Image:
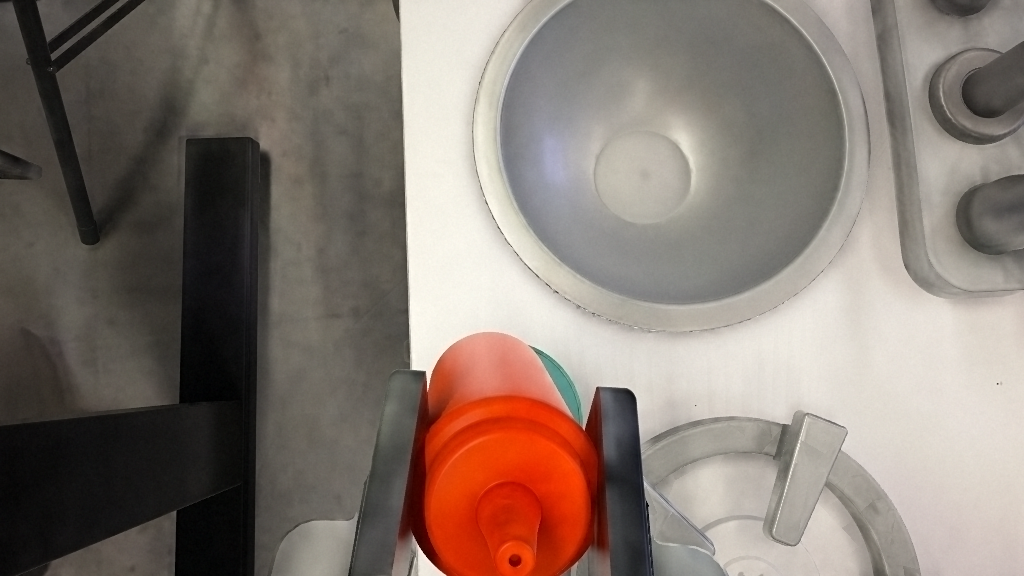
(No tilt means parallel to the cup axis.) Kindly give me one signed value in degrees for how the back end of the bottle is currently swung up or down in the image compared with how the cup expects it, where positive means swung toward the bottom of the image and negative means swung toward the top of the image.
+11°
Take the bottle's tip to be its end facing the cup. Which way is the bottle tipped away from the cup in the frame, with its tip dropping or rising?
rising
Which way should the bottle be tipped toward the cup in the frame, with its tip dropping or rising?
dropping
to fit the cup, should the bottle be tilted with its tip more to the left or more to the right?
right
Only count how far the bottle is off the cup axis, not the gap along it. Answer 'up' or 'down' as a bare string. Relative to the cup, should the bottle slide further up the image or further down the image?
down
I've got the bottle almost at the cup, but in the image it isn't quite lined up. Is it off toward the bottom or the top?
top
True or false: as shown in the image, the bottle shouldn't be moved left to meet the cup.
True
